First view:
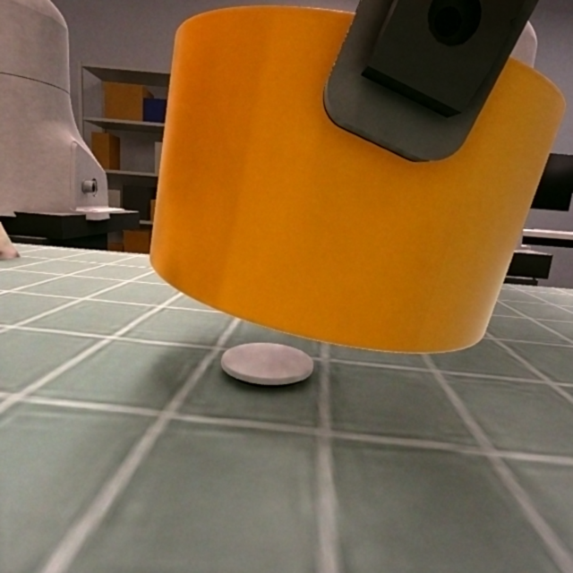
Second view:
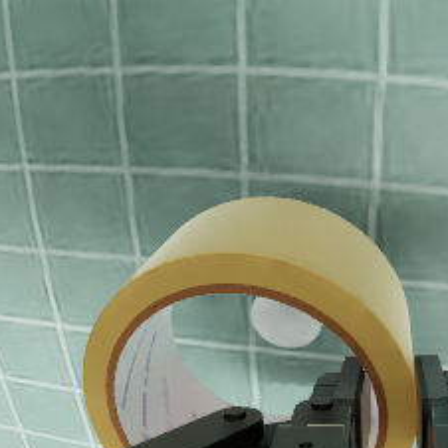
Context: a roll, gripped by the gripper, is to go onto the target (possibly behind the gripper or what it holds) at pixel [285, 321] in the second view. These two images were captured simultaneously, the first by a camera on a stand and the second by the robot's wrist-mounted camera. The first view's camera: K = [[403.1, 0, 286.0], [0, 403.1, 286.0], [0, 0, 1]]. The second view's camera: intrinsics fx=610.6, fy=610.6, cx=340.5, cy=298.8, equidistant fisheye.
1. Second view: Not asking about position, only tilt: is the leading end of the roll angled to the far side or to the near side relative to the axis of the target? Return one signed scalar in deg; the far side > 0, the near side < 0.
+8
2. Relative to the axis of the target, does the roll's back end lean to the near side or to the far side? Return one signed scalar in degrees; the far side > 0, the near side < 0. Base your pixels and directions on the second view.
-8
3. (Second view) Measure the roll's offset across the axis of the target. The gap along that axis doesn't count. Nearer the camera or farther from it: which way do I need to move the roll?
Farther from it.
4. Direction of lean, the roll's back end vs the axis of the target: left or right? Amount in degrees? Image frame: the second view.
right, 1 degree
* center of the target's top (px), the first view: [267, 352]
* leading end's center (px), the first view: [315, 281]
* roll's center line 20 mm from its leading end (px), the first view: [330, 215]
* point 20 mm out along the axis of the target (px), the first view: [272, 290]
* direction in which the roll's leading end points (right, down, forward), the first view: [-0.20, 0.94, 0.26]
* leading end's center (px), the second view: [272, 328]
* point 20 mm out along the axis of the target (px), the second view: [274, 351]
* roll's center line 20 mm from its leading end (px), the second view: [262, 357]
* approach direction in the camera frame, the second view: [0.12, -0.52, 0.85]
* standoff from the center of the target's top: 24 mm
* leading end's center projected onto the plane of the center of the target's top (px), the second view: [285, 293]
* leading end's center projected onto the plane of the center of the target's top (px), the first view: [308, 357]
